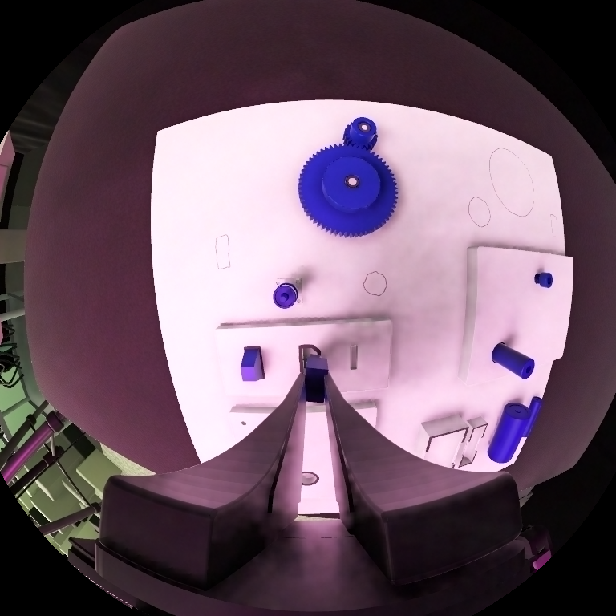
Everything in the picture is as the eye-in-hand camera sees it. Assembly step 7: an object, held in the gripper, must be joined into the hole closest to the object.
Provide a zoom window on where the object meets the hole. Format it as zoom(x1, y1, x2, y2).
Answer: zoom(270, 320, 370, 420)
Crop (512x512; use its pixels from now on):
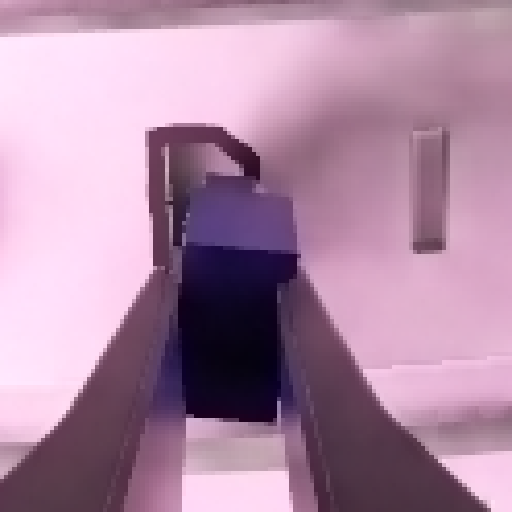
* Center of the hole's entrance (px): (206, 210)
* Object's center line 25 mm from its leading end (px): (231, 330)
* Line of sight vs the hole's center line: 23.3 deg
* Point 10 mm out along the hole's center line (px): (206, 243)
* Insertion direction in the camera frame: [0.01, -0.18, 0.98]
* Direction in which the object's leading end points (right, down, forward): [0.03, -0.17, 0.98]
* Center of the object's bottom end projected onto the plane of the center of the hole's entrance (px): (230, 225)

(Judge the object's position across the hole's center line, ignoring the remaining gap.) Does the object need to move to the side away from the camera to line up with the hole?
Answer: No

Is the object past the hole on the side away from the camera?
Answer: Yes
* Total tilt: 1.4 deg
